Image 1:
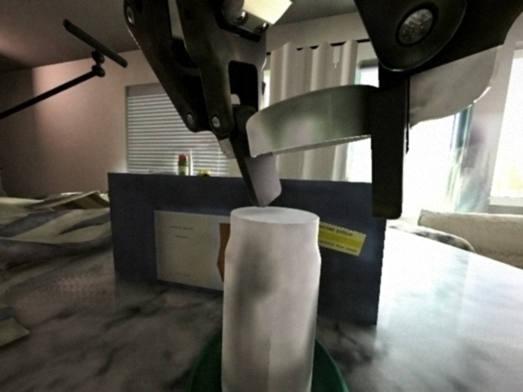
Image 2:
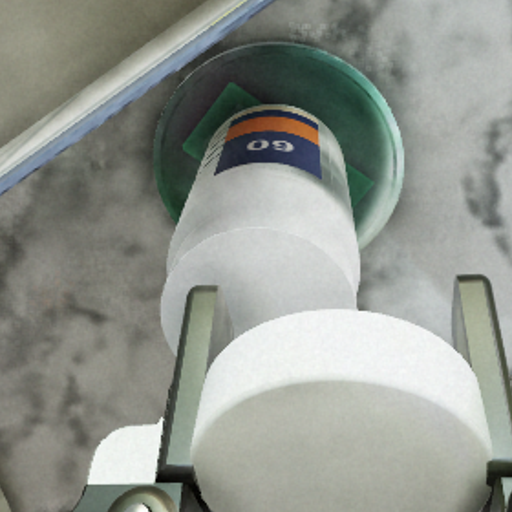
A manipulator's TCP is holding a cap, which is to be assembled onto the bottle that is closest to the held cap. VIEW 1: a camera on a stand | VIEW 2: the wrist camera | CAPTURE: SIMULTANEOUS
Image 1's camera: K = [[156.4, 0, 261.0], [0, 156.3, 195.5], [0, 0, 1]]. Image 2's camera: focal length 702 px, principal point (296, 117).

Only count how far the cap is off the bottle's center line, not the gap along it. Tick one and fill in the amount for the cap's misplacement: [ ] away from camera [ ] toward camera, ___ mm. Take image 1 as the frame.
Toward camera, 8.9 mm
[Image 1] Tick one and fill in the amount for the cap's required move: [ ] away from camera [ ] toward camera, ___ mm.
Away from camera, 8.9 mm
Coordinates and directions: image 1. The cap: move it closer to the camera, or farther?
Farther
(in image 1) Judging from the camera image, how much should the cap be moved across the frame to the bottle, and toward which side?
13.9 mm toward the left
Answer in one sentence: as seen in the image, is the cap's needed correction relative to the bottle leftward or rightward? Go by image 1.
Its needed correction is leftward.
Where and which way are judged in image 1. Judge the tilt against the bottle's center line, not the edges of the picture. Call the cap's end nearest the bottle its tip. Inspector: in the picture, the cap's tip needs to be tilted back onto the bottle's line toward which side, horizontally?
Left
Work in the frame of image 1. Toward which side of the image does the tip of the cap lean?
Right
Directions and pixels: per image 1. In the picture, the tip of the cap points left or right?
right
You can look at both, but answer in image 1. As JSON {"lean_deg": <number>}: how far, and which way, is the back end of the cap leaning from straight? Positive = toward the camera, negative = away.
{"lean_deg": 9}
